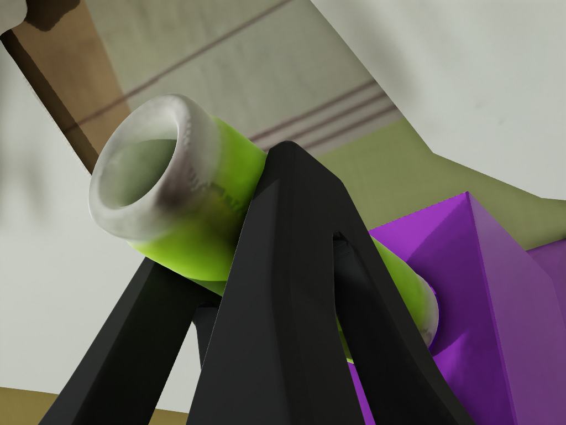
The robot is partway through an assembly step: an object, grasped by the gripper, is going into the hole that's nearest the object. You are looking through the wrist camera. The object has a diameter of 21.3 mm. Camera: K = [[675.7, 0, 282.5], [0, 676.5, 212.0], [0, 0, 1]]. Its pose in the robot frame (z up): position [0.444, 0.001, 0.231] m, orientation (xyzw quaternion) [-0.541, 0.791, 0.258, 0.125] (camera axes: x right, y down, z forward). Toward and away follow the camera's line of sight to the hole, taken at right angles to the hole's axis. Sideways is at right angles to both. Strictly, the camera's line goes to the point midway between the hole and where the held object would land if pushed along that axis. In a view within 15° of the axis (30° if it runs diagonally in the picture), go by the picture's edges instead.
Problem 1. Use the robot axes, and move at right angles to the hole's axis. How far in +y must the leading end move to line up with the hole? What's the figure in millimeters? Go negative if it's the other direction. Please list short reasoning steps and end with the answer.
Move down in the image ≈ 0.4 mm, along [-0.57, 0.63, 0.53]
Move away from the camera ≈ 2.6 mm, along [0.46, 0.78, -0.43]
y: 0.4 × 0.63 + 2.6 × 0.78 = 2.3 mm
So: 2.3

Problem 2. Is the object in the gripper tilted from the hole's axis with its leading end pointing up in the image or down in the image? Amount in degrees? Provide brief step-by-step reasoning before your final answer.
Leading end at (392, 322)
50 mm back along its center line: (216, 208)
If it were straight, that would be at (216, 210)
The difference has a component of 1.8 px up in the image
At about 7.0 px/mm, that's 1.8 / 7.0 = 0.3 mm
Its tail end leans asin(0.3 / 50) = 0° that way
So: 0°

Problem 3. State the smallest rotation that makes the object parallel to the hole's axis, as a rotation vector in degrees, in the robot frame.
[0, 0, 0]

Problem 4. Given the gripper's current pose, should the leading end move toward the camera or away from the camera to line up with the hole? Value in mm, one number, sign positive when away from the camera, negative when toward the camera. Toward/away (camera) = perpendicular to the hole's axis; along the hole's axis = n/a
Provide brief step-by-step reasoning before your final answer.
Leading end at (392, 322), hole at (389, 323)
Gap along the axis ≈ 2.9 mm
Pushed straight in, it lands at (399, 327)
Its miss has a component of 10.9 px toward the camera
Scale that way ≈ 4.26 px/mm
Offset = 10.9 / 4.26 = 2.6 mm
So: 2.6

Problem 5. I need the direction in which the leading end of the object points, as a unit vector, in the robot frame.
[-0.69, 0.00, -0.73]

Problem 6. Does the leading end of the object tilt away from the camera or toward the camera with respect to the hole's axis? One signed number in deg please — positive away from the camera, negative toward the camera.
0

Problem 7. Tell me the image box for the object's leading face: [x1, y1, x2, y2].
[347, 273, 441, 375]

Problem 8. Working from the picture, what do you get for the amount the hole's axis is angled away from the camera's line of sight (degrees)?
36°

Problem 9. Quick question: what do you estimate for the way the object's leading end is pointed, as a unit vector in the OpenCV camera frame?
[0.61, 0.43, 0.66]
